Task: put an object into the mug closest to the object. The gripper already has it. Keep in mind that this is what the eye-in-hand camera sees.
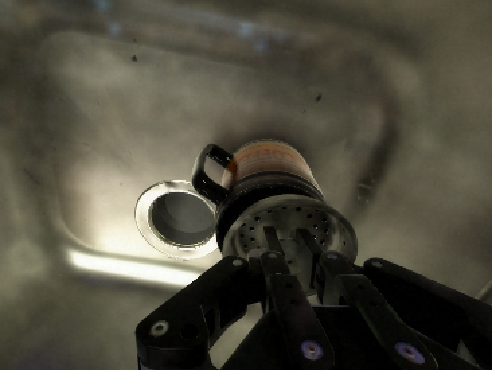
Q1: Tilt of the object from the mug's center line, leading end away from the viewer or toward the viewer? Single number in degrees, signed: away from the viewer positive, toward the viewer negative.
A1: -4

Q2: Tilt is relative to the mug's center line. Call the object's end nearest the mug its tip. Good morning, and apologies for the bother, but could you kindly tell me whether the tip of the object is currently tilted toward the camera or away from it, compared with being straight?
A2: Toward

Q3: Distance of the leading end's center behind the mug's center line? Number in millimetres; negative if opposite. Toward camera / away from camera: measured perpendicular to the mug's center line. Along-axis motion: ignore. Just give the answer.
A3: -6

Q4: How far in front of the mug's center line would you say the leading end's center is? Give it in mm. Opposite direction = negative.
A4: 6
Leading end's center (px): (283, 232)
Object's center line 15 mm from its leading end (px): (286, 248)
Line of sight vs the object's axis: 41°
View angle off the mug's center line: 38°
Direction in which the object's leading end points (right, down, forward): [0.05, -0.52, 0.85]
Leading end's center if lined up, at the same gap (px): (273, 241)
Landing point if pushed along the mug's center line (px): (282, 228)
